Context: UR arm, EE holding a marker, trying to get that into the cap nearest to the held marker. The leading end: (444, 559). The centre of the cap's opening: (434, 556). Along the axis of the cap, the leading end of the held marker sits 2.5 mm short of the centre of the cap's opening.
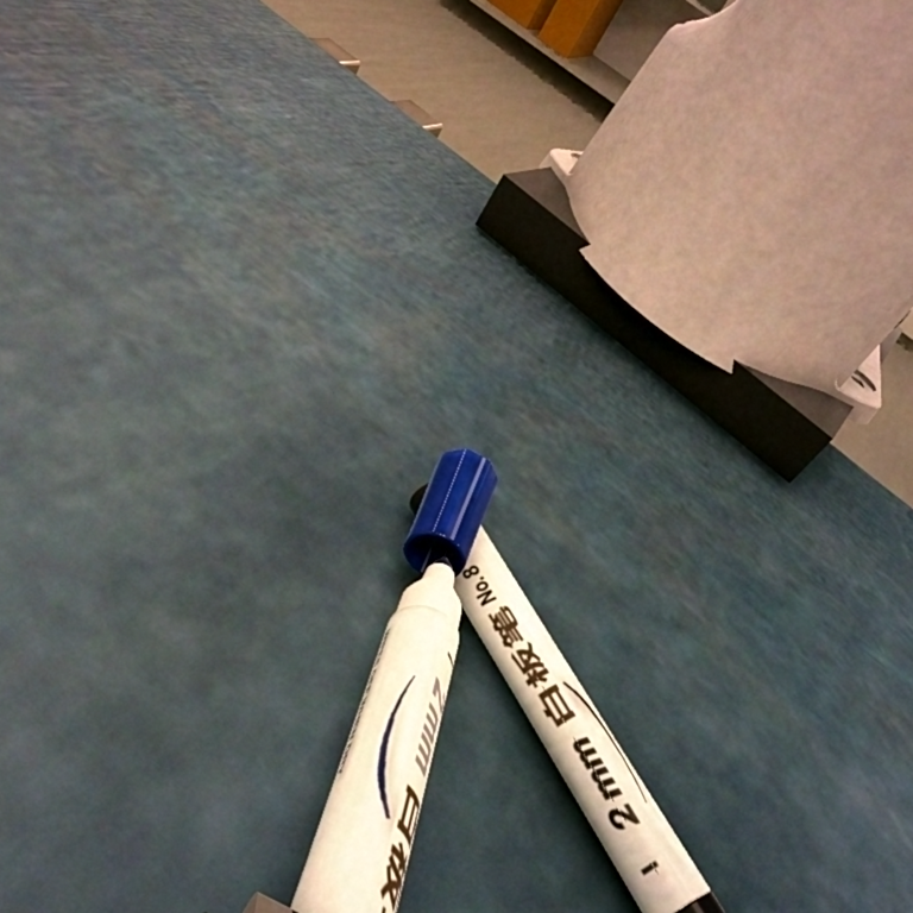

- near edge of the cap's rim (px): (441, 537)
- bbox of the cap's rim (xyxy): [406, 535, 461, 577]
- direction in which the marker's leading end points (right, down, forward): [0.15, -0.47, 0.87]
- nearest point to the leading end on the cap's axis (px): (431, 564)
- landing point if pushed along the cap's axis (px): (447, 552)

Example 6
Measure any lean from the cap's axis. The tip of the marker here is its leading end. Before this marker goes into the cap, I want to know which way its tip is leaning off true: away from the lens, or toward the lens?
Away from the lens

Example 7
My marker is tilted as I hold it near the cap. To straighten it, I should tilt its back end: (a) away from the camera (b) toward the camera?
a

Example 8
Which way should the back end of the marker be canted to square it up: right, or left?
It should be canted left.

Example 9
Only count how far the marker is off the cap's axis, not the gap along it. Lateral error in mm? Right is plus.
2.4 mm

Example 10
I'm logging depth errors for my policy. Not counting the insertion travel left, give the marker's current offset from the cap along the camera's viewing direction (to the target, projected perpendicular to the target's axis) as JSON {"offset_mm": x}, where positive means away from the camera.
{"offset_mm": -2.9}

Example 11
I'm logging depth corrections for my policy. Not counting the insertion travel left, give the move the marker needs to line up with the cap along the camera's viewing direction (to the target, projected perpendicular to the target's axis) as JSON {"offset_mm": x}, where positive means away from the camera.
{"offset_mm": 2.9}
